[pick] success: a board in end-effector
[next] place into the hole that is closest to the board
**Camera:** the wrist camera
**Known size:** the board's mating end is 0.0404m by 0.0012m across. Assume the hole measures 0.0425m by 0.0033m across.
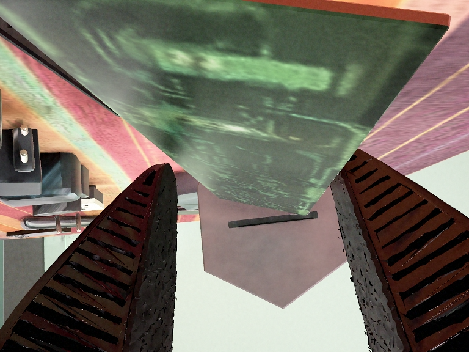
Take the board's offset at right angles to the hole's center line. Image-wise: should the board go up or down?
Down
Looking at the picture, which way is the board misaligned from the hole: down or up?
Up
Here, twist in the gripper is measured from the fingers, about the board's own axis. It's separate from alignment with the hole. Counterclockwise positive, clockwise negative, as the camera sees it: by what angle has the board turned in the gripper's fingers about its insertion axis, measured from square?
-18°
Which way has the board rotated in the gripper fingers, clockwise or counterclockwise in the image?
Clockwise
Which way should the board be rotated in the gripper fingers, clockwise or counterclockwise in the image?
Counterclockwise
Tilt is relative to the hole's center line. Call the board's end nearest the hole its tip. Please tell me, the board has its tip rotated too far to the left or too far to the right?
Too far to the left.
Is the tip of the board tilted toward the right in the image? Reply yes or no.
no
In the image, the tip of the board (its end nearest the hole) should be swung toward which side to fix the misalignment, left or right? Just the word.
right
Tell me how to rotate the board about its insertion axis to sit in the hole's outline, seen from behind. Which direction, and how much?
Counterclockwise, 18 degrees
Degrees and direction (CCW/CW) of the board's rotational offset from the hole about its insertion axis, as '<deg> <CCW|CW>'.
18 CW
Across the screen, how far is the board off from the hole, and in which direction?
4.1 mm to the left
